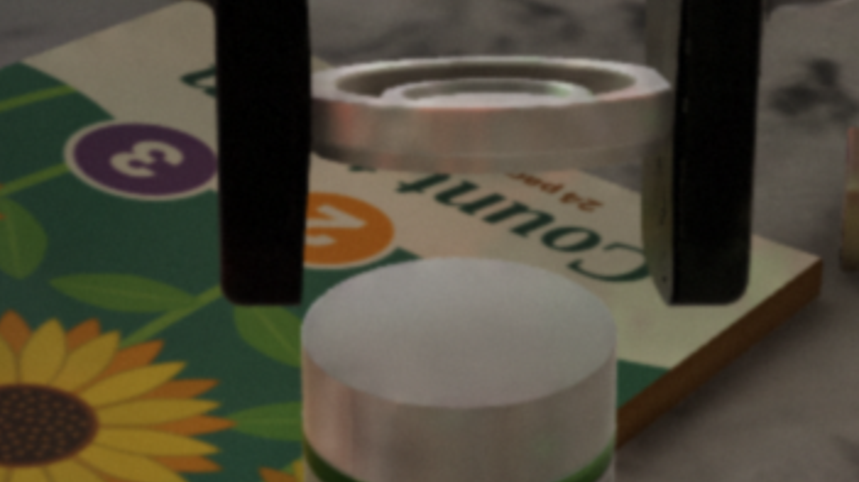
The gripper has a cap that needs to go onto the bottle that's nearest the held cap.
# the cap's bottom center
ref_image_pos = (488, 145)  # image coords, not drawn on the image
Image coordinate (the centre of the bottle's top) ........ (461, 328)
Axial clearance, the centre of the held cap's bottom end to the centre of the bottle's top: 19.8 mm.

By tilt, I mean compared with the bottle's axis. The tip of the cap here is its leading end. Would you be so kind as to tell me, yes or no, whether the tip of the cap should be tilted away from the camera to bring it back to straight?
Yes
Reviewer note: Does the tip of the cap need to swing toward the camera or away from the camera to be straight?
The tip needs to swing 16° away from the camera.
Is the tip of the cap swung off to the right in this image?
Yes.
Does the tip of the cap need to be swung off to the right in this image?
No.
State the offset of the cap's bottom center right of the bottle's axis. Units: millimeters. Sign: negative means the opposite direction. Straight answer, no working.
2
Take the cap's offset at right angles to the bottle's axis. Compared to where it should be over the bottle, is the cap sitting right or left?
right
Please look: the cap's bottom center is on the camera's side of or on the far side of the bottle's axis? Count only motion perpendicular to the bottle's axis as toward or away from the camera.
Camera's side
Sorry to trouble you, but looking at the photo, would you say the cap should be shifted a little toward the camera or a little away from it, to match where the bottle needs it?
away
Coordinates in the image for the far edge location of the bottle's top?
(463, 254)
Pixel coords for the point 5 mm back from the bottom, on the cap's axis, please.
(487, 89)
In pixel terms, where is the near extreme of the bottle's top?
(459, 409)
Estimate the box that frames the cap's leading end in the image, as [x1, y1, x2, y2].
[307, 118, 666, 175]
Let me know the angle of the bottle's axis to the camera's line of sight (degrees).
61
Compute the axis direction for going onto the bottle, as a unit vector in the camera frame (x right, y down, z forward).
[-0.08, 0.88, 0.47]
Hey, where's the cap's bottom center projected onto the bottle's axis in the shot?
(464, 134)
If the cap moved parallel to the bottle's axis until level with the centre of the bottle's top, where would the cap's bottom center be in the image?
(484, 339)
